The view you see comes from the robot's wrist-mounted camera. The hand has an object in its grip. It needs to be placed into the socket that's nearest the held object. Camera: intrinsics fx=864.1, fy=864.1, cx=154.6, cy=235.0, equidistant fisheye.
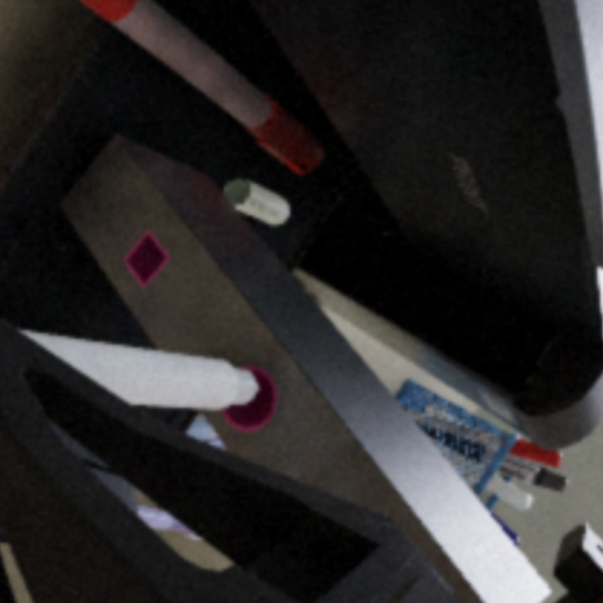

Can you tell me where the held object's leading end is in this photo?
(256,388)
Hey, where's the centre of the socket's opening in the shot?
(248,398)
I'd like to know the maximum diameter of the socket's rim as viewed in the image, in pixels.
58 px
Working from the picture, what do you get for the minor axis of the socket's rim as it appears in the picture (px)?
50 px
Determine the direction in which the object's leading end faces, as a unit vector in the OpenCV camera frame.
[0.61, 0.19, 0.77]
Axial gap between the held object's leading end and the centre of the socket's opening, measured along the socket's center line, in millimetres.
1 mm
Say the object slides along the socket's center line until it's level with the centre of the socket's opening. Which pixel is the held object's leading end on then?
(258,388)
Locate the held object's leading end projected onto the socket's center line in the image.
(246,398)
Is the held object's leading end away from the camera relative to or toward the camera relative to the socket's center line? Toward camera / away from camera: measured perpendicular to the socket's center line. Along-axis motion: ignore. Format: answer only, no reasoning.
Toward
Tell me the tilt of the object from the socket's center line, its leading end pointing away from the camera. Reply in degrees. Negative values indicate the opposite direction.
0.2
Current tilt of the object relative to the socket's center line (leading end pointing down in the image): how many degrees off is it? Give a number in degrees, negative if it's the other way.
-0.3
